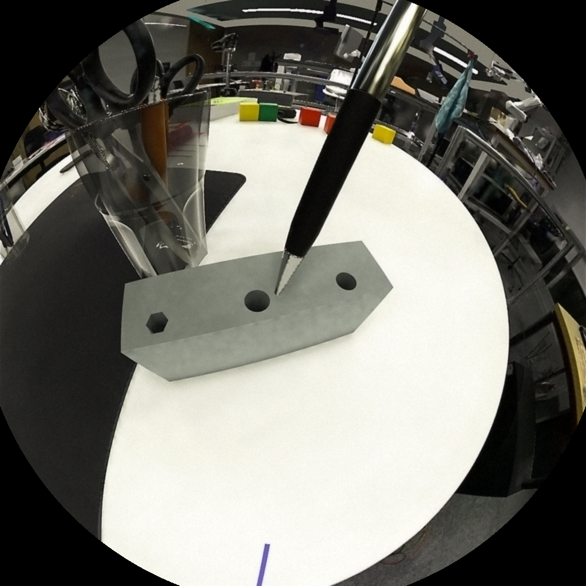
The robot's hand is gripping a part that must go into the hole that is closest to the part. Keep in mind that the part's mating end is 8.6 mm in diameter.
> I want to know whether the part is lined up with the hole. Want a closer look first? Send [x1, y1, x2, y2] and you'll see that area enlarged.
[220, 220, 330, 330]
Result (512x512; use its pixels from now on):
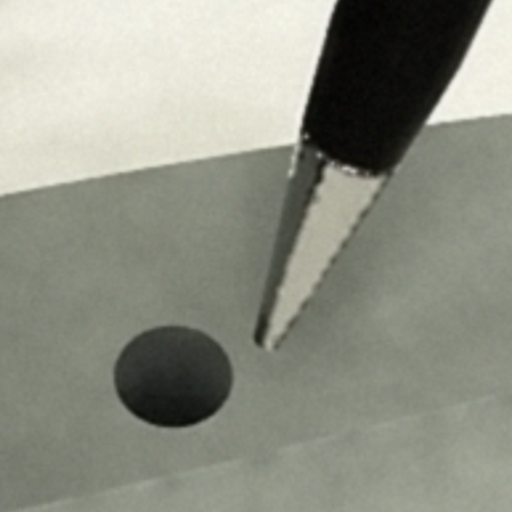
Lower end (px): (266, 342)
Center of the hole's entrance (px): (173, 375)
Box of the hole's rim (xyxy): [113, 325, 232, 427]
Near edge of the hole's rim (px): (167, 427)
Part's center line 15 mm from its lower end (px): (328, 196)
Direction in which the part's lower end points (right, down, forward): [-0.33, 0.67, 0.67]
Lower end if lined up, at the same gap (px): (174, 331)
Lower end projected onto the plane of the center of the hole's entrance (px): (259, 384)
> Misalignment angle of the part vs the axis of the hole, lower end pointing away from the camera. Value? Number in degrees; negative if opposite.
-11
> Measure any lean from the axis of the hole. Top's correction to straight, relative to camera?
11° toward the camera.
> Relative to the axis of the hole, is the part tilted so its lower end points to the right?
No
